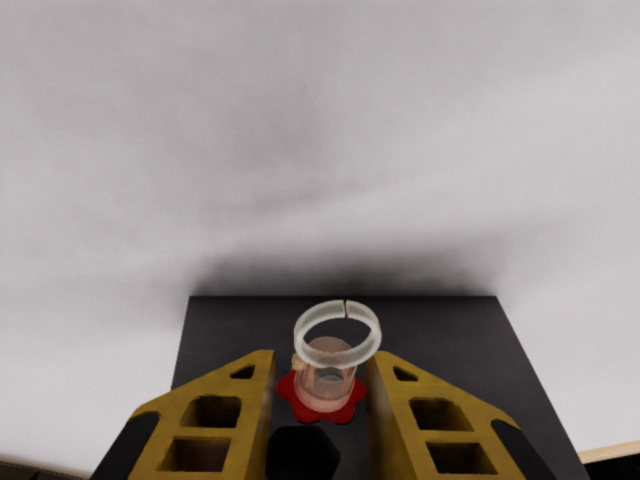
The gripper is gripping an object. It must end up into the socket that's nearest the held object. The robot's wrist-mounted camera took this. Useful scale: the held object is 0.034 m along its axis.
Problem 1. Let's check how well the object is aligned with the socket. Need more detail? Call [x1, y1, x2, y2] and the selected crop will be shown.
[150, 180, 450, 480]
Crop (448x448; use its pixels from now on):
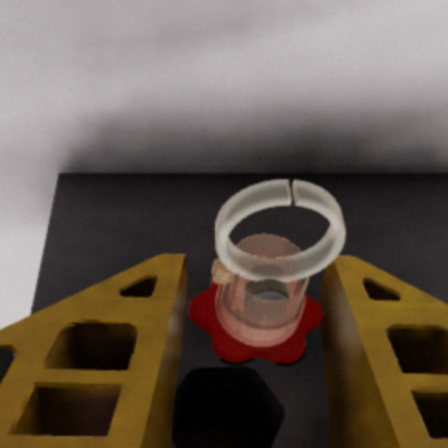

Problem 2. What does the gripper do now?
Tilt the object's rear end 4° left and 5° to the near side, pivoting on its leading end. Shift the object 3.0 mm left and 6.7 mm to the near side. Then guide it straight in.

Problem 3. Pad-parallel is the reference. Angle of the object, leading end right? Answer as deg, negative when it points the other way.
-6
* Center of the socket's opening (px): x=223, y=415
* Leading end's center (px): x=254, y=318
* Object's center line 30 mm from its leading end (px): x=287, y=207
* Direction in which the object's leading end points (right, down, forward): [-0.17, 0.79, 0.58]
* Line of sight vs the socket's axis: 22°
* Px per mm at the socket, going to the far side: 5.1
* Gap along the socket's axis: 27.6 mm
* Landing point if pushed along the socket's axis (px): x=242, y=385
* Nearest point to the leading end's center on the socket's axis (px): x=232, y=350
